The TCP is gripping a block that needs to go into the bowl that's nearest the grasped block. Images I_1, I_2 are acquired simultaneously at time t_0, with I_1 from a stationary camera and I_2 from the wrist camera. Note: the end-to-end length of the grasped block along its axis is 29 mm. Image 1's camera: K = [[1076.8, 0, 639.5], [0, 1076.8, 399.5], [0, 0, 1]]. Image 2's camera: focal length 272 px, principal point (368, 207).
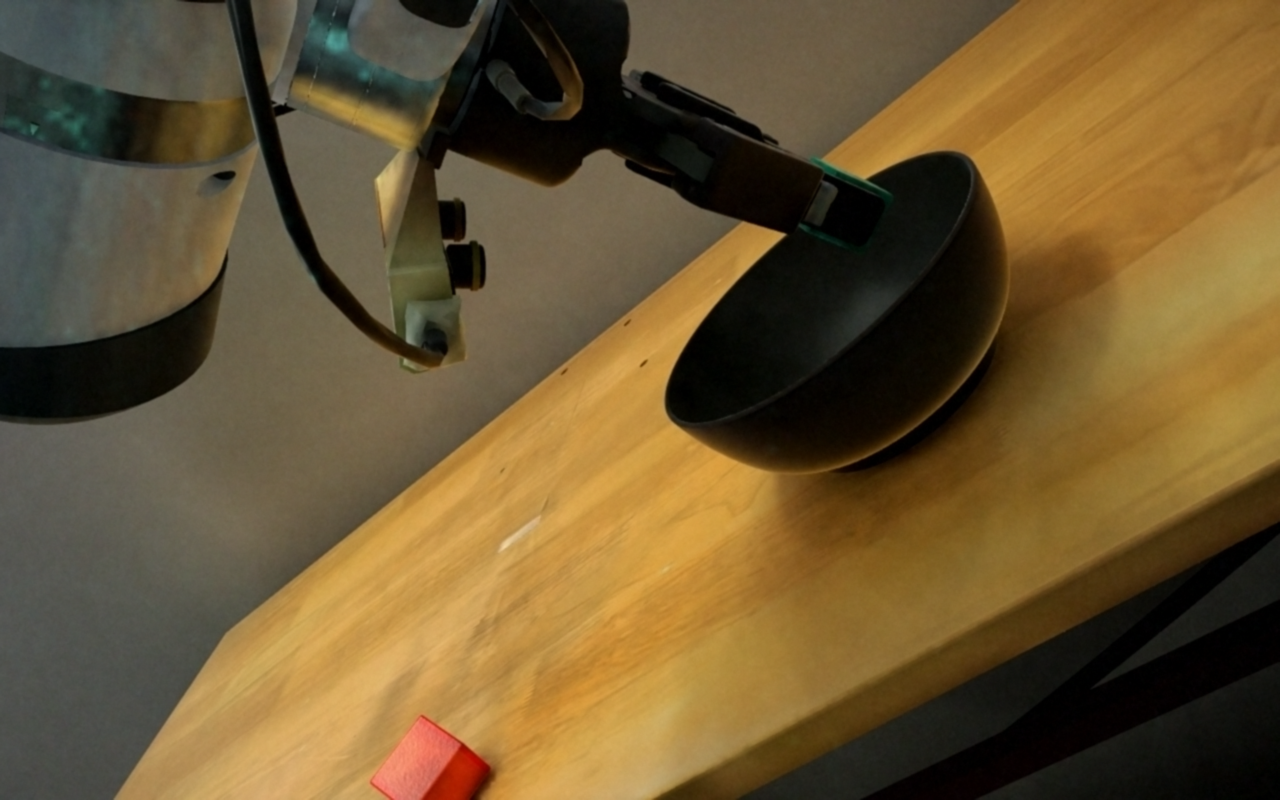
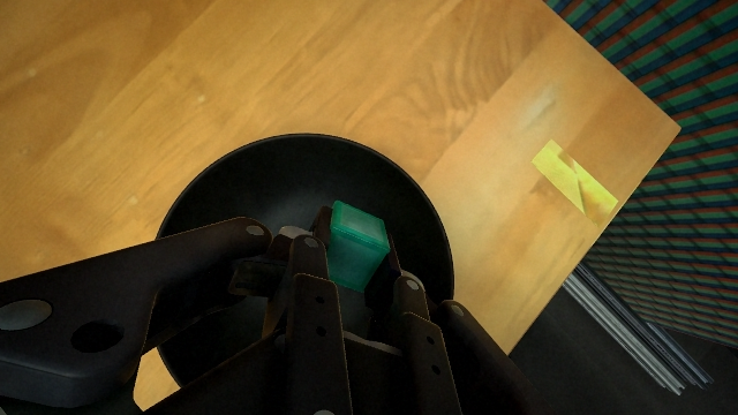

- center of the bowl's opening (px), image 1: (807, 284)
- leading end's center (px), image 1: (865, 217)
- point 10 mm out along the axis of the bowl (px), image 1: (793, 268)
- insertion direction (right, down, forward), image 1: [0.67, 0.68, 0.29]
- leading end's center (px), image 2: (349, 230)
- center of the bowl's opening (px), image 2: (306, 282)
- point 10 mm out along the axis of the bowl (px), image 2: (303, 286)
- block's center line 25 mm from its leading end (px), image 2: (349, 256)
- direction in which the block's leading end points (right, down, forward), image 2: [-0.06, -0.40, 0.92]
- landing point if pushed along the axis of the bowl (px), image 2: (349, 230)
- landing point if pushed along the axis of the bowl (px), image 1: (877, 231)
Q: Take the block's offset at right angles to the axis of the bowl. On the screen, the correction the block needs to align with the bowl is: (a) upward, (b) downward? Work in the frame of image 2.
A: (b) downward
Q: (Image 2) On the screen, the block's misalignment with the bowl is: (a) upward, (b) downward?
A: (a) upward
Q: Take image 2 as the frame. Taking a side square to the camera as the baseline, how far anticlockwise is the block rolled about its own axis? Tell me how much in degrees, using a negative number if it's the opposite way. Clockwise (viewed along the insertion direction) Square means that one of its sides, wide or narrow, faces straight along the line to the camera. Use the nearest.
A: -25
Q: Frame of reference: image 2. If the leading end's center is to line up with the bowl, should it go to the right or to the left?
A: left
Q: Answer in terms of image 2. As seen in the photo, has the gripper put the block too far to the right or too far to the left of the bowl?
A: It has put it too far to the right.
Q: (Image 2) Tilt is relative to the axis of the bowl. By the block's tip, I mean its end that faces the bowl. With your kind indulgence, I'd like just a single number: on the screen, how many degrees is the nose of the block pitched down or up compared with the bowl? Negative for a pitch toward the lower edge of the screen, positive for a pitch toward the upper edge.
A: +27°
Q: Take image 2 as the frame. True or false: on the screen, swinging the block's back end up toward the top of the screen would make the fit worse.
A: False
